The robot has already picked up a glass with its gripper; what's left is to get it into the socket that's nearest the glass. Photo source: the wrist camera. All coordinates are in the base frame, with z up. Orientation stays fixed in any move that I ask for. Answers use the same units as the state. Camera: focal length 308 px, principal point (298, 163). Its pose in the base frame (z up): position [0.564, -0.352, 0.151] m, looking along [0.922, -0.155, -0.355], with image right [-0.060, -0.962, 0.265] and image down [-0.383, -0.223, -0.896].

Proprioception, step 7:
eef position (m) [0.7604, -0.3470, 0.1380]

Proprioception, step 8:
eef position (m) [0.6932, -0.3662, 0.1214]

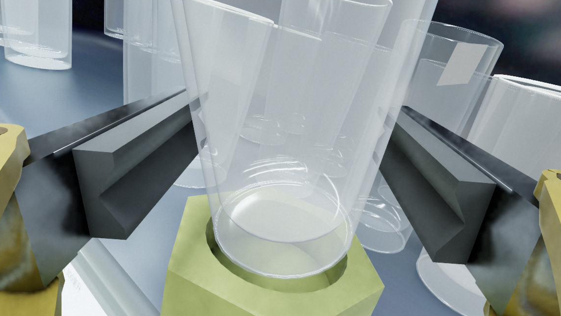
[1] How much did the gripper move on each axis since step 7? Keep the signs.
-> [-0.0672, -0.0192, -0.0166]
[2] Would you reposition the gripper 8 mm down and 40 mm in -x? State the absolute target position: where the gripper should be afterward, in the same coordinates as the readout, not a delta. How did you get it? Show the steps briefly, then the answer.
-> Now at [0.6932, -0.3662, 0.1214]
Move by [-0.0400, 0.0000, -0.0080]
x: 0.6932 - 0.0400 = 0.6532
y: -0.3662 + 0.0000 = -0.3662
z: 0.1214 - 0.0080 = 0.1134
Answer: [0.6532, -0.3662, 0.1134]
